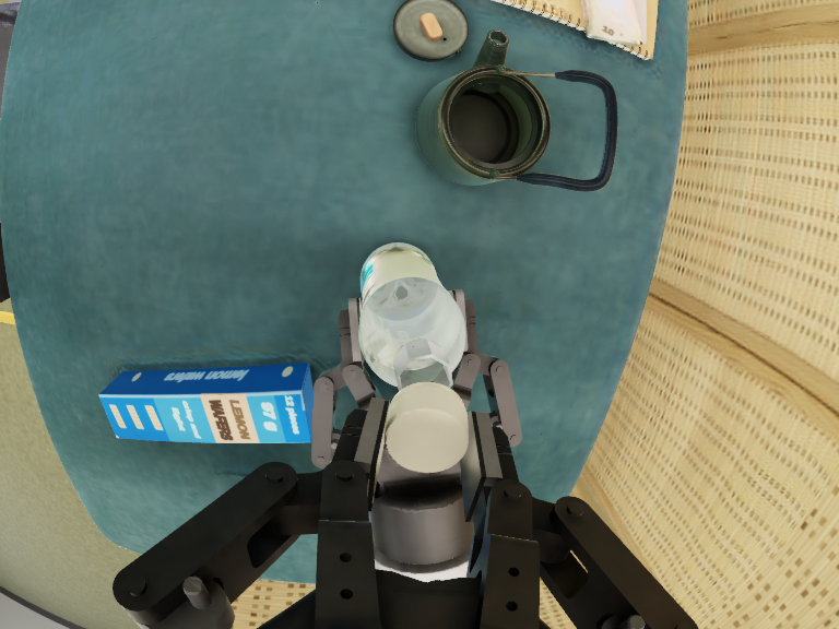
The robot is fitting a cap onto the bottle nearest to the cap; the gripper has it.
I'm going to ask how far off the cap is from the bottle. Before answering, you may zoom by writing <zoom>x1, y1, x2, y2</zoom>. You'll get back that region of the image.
<zoom>350, 310, 490, 450</zoom>
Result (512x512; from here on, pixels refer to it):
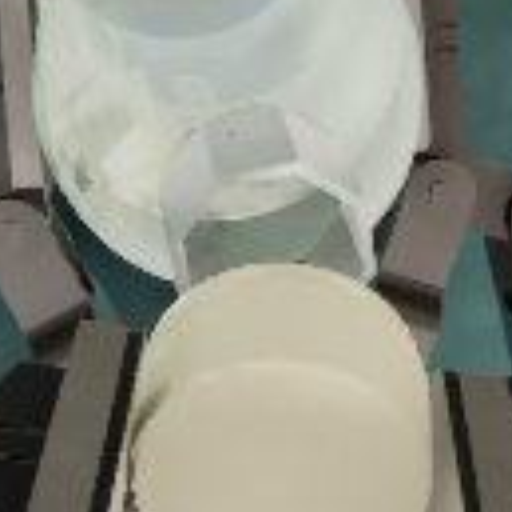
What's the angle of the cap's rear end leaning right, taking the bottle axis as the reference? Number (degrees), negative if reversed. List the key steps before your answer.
Leading end at (282, 380)
10 mm back along its center line: (279, 436)
If it were straight, that would be at (296, 436)
The difference has a component of 15.7 px left
At about 9.82 px/mm, that's 15.7 / 9.82 = 1.6 mm
Its rear end leans asin(1.6 / 10) = 9° that way, so its leading end points right
So: -9
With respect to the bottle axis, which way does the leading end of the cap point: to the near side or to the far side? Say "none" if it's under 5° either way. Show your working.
If it were straight, the cap would be seen about 37° from end-on
It's seen about 35° from end-on
Its rear end leans 37 - 35 = 2° to the near side, so its leading end points to the far side
So: none
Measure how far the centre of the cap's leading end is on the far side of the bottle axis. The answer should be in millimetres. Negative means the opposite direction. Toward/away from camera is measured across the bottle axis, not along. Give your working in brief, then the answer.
Leading end at (282, 380), bottle at (273, 258)
Gap along the axis ≈ 18.9 mm
Pushed straight on, it lands at (259, 287)
Its miss has a component of 24.8 px to the far side
Scale that way ≈ 7.12 px/mm
Offset = 24.8 / 7.12 = 3.5 mm
So: 3.5
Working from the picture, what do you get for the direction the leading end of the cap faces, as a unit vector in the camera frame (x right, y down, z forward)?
[0.04, -0.35, 0.94]
